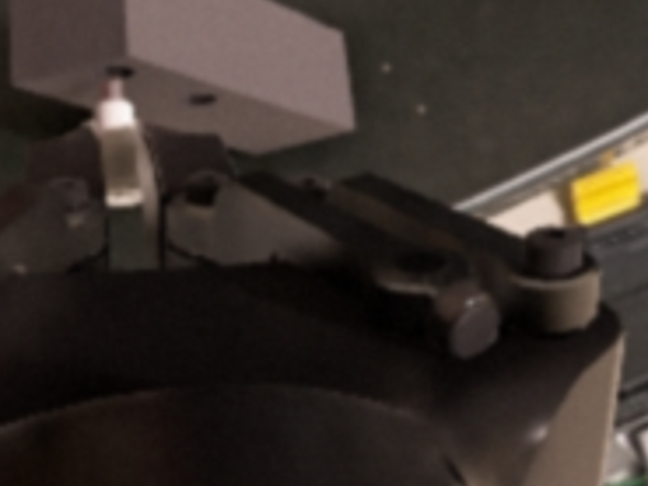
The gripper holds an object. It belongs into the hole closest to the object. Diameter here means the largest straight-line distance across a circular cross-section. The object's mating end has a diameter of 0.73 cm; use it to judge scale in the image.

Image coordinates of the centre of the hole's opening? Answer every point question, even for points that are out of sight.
[112, 73]
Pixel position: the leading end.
[111, 81]
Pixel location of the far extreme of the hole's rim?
[113, 80]
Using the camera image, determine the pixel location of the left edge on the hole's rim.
[90, 75]
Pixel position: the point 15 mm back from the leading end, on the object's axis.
[116, 155]
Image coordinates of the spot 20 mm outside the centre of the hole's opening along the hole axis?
[118, 175]
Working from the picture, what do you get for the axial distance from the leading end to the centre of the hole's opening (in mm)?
1.5
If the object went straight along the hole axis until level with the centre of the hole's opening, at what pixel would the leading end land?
[111, 74]
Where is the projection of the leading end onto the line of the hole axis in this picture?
[113, 81]
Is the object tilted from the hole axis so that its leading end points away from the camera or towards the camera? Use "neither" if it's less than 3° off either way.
away
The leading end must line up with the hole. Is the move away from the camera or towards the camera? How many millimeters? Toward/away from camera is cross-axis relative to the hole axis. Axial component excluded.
Hard to tell from this view: somewhere between 4.0 mm towards and 6.0 mm away. A closer look or another angle would help.
